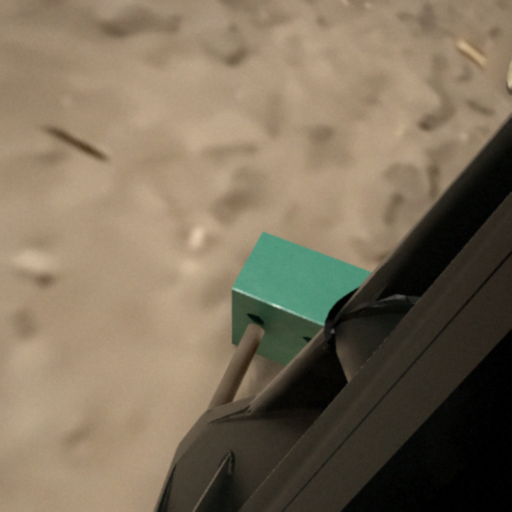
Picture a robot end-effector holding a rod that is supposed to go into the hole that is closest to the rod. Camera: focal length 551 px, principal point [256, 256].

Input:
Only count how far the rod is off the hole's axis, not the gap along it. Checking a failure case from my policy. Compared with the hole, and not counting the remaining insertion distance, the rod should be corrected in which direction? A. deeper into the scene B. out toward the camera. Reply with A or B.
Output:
B
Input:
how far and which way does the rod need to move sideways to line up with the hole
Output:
2 mm left
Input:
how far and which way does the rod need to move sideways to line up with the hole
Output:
2 mm left
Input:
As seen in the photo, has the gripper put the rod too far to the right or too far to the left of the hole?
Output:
It has put it too far to the right.
